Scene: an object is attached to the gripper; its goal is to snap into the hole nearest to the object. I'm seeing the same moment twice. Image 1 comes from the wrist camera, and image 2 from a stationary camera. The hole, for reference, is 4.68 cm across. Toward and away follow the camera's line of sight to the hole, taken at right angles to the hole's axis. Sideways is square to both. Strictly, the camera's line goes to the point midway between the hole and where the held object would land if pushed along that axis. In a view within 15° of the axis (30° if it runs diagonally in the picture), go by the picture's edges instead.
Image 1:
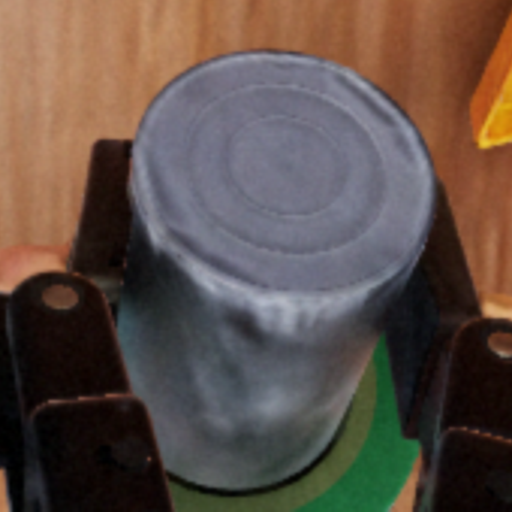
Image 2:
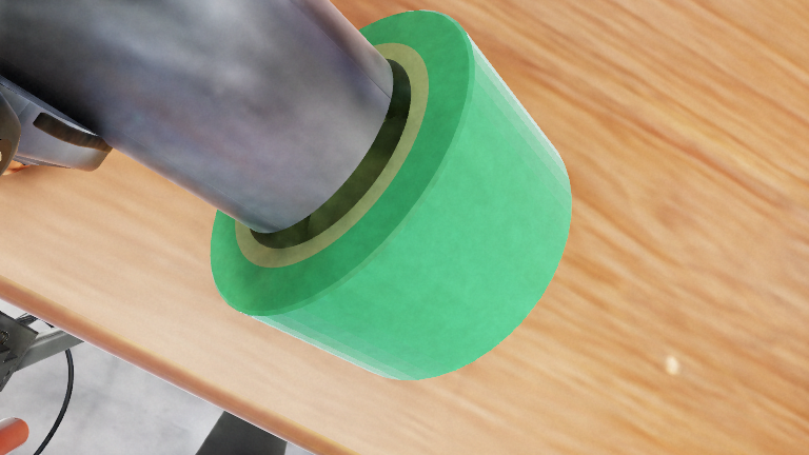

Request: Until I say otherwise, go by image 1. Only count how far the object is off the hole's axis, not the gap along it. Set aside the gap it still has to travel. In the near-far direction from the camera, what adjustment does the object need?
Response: Move it farther from the camera.

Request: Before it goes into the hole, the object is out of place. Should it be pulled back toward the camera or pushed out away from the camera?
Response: Pushed out

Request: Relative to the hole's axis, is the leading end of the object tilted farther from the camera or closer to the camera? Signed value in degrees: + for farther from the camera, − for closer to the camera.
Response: -2

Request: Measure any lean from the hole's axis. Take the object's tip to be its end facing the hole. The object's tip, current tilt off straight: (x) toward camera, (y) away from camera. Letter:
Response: x

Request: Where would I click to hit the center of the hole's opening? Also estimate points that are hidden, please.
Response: (227, 367)

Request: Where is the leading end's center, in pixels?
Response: (228, 370)

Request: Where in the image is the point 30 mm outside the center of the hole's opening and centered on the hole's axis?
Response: (251, 286)

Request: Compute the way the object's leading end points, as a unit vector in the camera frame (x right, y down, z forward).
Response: [-0.13, 0.64, 0.75]

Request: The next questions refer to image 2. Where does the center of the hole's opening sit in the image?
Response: (321, 148)

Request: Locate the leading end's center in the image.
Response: (311, 139)

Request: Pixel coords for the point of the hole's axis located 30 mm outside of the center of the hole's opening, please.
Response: (198, 49)

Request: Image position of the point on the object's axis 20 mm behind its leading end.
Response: (227, 73)

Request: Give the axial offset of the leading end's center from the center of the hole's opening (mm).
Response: 4.4

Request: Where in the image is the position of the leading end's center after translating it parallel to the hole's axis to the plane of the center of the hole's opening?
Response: (327, 151)

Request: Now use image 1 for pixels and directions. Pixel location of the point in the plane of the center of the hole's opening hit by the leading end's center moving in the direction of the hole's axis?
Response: (225, 381)
